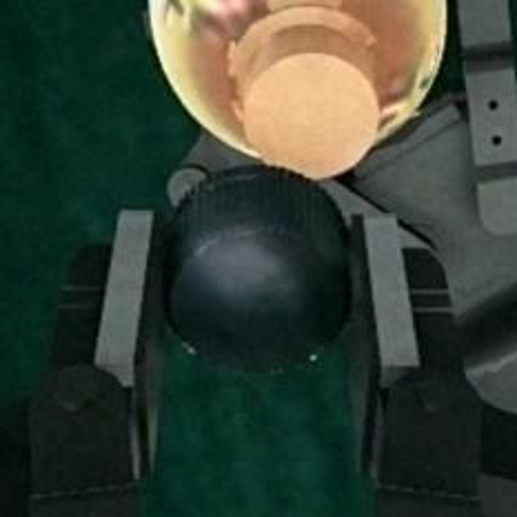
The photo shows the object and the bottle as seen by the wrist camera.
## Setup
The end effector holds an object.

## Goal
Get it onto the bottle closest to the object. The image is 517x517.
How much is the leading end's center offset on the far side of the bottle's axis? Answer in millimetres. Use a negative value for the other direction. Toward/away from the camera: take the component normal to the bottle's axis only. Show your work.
Leading end at [257, 244], bottle at [311, 118]
Gap along the axis ≈ 33.3 mm
Pushed straight on, it lands at [255, 155]
Its miss has a component of 34.2 px away from the camera
Scale that way ≈ 5.01 px/mm
Offset = 34.2 / 5.01 = 6.8 mm
So: 6.8
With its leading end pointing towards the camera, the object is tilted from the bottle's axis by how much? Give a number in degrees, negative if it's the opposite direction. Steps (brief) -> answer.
Leading end at [257, 244]
10 mm back along its center line: [257, 278]
If it were straight, that would be at [258, 275]
The difference has a component of 3.3 px away from the camera
At about 5.52 px/mm, that's 3.3 / 5.52 = 0.6 mm
Its back end leans asin(0.6 / 10) = 3° that way, so its leading end points towards the camera
So: 3
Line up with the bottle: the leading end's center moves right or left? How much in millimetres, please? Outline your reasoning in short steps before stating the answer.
Leading end at [257, 244], bottle at [311, 118]
Gap along the axis ≈ 33.3 mm
Pushed straight on, it lands at [255, 155]
Its miss has a component of 58.3 px left
Scale that way ≈ 5.46 px/mm
Offset = 58.3 / 5.46 = 10.7 mm
So: 10.7 mm right
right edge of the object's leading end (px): [349, 238]
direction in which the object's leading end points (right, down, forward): [-0.03, -0.58, 0.82]
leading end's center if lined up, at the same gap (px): [321, 202]
